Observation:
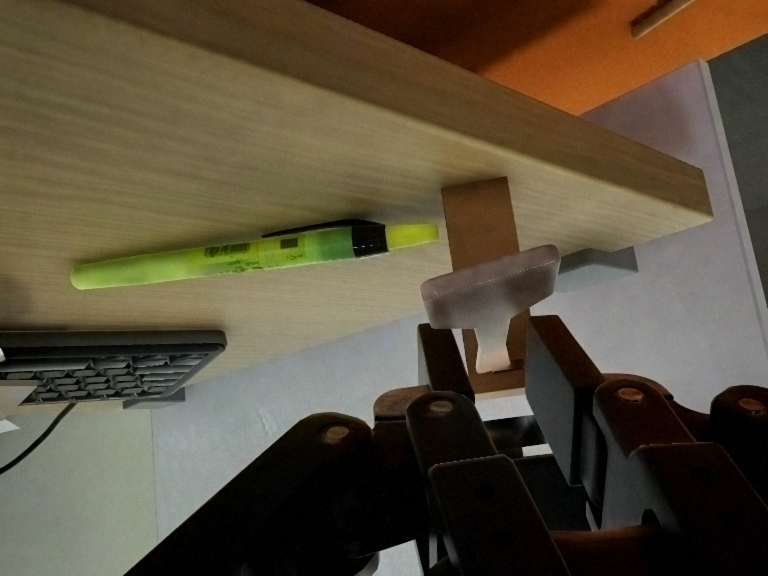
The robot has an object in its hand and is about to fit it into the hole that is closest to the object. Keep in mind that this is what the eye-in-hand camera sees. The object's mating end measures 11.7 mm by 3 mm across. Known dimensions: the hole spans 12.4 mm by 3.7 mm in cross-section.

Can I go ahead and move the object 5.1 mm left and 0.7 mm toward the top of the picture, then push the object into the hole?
No. That move goes the wrong way. Turn the object 8° clockwise, as seen from its back end. Move the object 5.1 mm right and 0.7 mm toward the top of the picture. Then guide it straight in.

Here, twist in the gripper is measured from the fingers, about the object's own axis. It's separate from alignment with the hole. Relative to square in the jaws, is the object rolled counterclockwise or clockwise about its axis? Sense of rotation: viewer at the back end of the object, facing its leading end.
Counterclockwise
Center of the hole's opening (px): (508, 366)
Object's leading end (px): (492, 365)
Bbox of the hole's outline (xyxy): [490, 358, 525, 373]

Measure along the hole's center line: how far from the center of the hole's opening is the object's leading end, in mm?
Hard to tell from nearly end-on: about 0 to 14 mm. A look from the side would help.
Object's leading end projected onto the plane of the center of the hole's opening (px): (493, 368)
